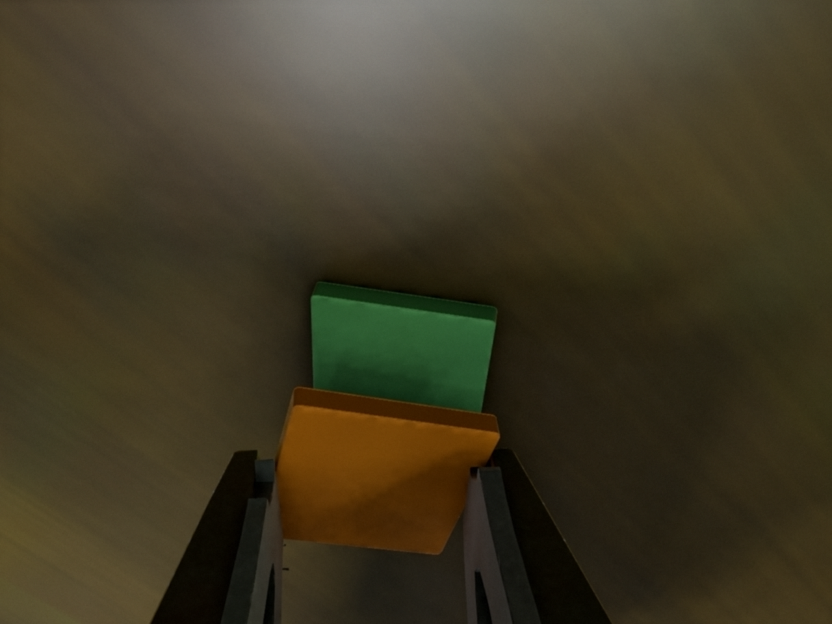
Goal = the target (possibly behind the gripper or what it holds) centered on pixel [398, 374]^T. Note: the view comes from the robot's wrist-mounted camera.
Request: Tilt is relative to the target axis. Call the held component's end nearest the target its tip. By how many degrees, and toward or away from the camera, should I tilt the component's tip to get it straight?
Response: 3.7 degrees, toward the camera.
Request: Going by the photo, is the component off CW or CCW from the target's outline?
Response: It's off 12.5° CW.
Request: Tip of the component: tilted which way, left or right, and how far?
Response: 12.5° to the left
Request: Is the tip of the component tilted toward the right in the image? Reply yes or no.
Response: no
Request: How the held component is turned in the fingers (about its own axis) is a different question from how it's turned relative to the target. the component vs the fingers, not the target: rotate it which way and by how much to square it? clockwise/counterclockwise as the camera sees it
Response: counterclockwise, 13.9°
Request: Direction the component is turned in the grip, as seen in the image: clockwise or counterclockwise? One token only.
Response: clockwise
